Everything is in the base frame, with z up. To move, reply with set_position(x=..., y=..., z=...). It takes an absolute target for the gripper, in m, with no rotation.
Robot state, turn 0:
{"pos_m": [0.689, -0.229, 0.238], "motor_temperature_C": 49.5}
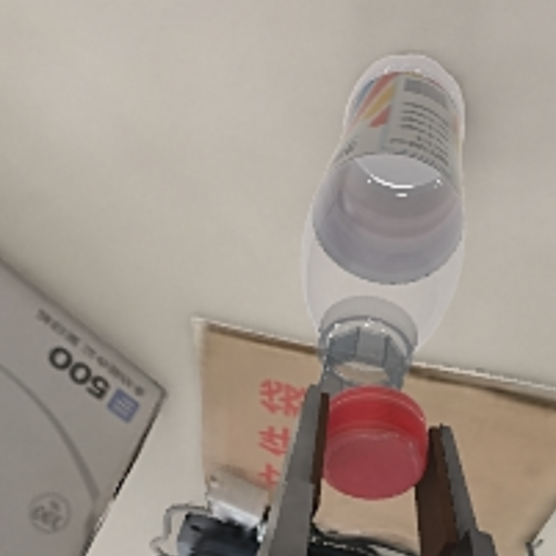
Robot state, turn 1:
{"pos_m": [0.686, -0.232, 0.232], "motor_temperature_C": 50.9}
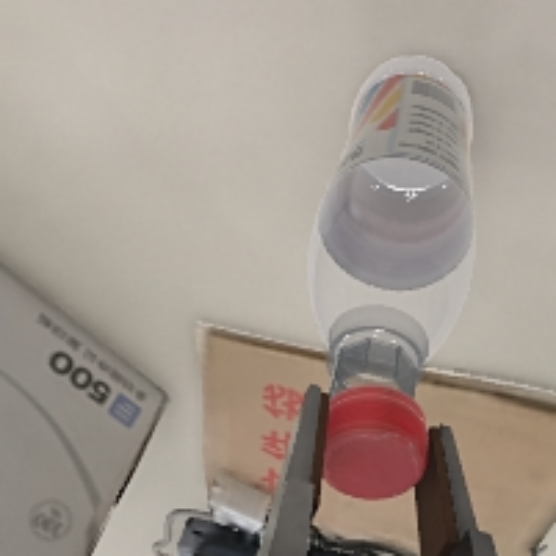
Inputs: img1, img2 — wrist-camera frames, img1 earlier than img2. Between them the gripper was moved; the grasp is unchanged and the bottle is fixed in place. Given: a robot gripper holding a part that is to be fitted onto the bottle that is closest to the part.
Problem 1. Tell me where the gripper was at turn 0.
[0.689, -0.229, 0.238]

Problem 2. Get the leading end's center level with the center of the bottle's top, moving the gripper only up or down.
set_position(x=0.686, y=-0.232, z=0.227)
